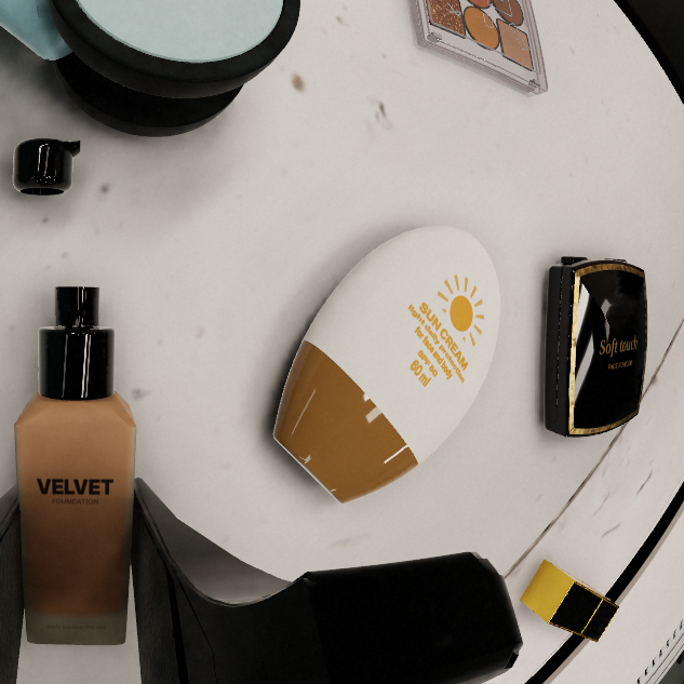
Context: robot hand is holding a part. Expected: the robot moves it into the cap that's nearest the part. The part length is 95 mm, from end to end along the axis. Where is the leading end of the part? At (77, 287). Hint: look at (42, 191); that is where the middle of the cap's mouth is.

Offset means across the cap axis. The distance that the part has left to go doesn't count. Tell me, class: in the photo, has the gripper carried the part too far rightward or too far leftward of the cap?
It has carried it too far rightward.
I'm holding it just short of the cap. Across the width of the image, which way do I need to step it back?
To the left.
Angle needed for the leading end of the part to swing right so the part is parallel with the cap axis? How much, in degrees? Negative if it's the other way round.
1
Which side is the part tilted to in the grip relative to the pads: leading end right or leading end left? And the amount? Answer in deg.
left, 1 degree
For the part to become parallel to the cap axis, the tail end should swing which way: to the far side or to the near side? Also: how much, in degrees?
far side, 2 degrees
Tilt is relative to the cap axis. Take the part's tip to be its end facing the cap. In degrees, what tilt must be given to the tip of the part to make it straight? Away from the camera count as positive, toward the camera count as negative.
-2°
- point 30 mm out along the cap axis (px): (39, 309)
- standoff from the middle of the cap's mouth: 24 mm
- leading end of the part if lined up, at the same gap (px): (39, 286)
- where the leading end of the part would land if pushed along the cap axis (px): (79, 190)
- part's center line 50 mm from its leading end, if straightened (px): (72, 478)
